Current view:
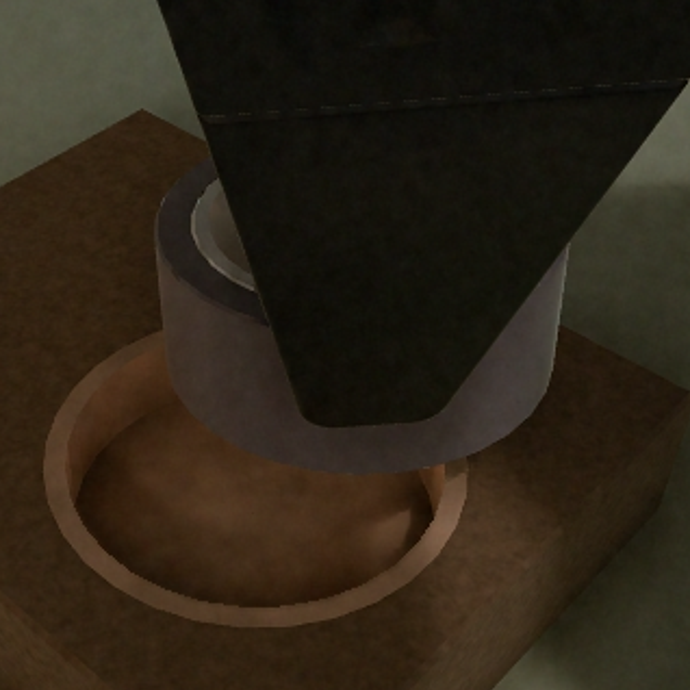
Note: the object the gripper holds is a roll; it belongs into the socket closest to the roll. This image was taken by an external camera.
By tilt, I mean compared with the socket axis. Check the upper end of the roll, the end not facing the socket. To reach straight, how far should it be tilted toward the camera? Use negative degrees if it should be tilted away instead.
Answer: 5.0°

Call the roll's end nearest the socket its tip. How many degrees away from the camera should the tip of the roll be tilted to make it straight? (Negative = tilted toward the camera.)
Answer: 5.0°

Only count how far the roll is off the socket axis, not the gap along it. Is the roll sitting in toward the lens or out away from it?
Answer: out

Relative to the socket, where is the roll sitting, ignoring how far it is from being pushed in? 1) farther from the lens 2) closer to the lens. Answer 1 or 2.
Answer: 1

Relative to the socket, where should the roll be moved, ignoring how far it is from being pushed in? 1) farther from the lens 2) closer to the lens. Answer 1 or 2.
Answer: 2

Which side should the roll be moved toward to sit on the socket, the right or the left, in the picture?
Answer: left

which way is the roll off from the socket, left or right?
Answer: right

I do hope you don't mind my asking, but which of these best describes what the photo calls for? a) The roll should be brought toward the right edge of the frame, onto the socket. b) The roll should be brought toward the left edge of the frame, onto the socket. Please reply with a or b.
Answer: b

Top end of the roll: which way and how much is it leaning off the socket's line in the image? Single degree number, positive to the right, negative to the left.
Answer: -3.1°

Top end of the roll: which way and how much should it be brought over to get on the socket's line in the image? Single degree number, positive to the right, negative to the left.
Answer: 3.1°
